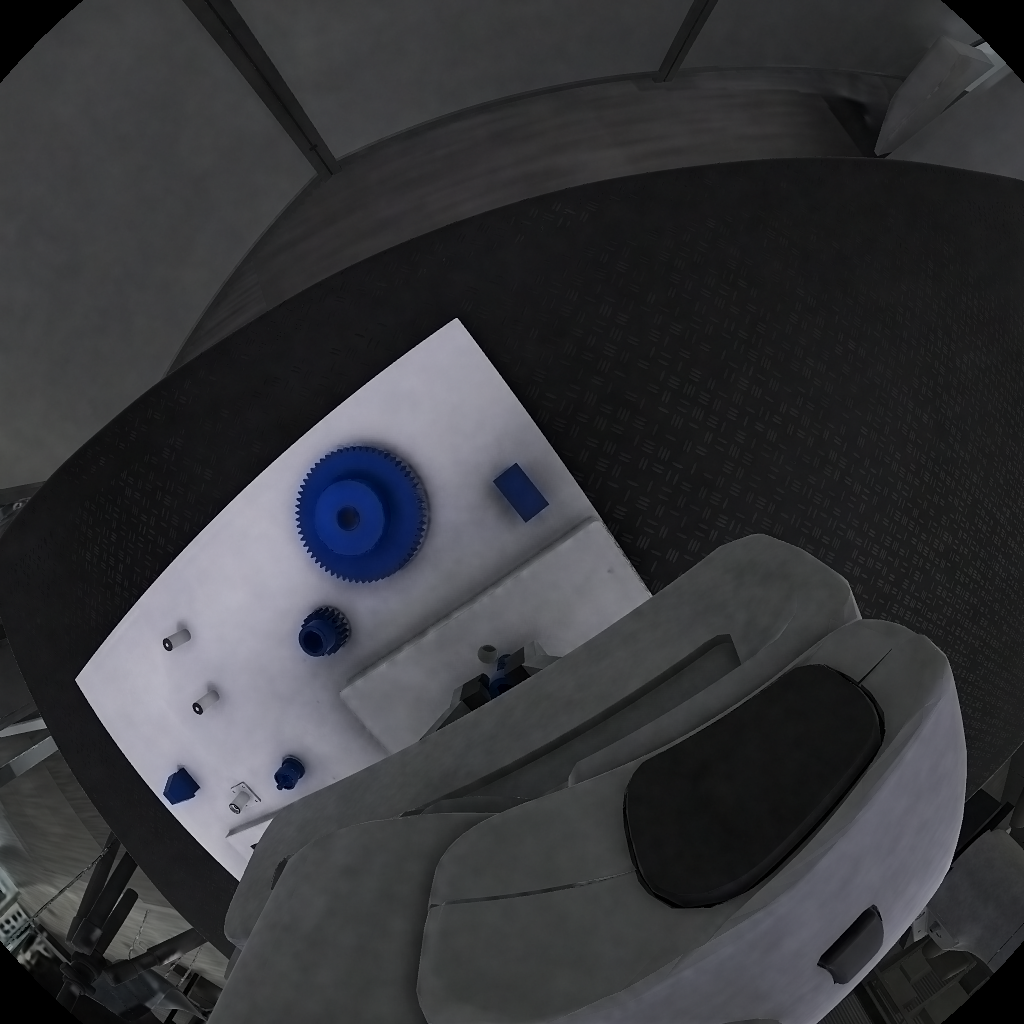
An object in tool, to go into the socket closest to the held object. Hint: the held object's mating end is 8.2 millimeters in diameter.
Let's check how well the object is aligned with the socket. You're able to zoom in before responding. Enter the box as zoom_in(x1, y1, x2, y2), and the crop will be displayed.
zoom_in(460, 610, 560, 710)
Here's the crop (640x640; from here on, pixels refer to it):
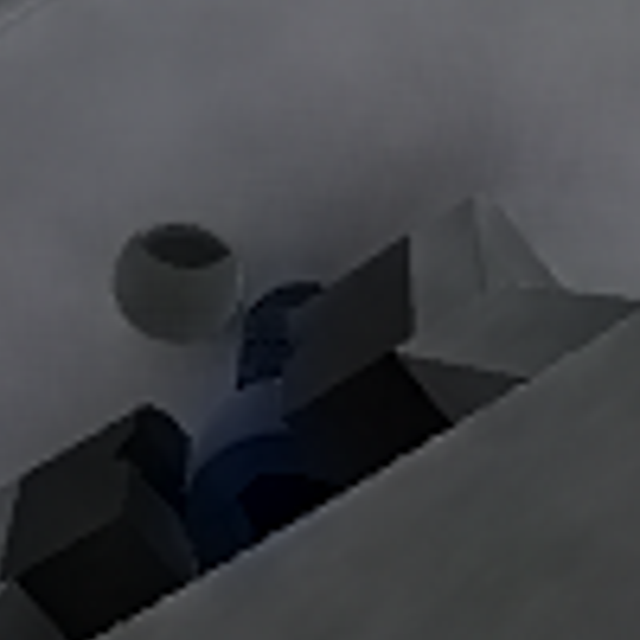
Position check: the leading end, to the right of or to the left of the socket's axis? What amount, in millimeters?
Right, 9.0 mm
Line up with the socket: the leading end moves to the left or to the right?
Left
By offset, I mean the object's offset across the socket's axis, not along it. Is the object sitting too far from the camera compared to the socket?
Yes
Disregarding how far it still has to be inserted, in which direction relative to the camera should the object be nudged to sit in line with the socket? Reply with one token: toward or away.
toward
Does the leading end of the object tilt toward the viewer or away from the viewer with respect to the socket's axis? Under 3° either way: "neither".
neither
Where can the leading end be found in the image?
(301, 332)
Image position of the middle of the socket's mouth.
(177, 284)
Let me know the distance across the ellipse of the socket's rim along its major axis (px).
128 px
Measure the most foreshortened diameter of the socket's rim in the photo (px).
115 px
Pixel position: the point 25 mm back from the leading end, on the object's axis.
(287, 500)
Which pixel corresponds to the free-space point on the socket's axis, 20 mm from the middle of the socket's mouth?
(158, 404)
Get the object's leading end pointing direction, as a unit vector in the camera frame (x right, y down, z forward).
[0.02, -0.11, 0.99]
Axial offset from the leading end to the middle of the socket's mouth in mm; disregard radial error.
2.5 mm
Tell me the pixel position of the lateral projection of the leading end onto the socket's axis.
(175, 298)
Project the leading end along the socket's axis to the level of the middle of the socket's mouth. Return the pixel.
(302, 318)
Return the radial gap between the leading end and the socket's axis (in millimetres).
9.2 mm
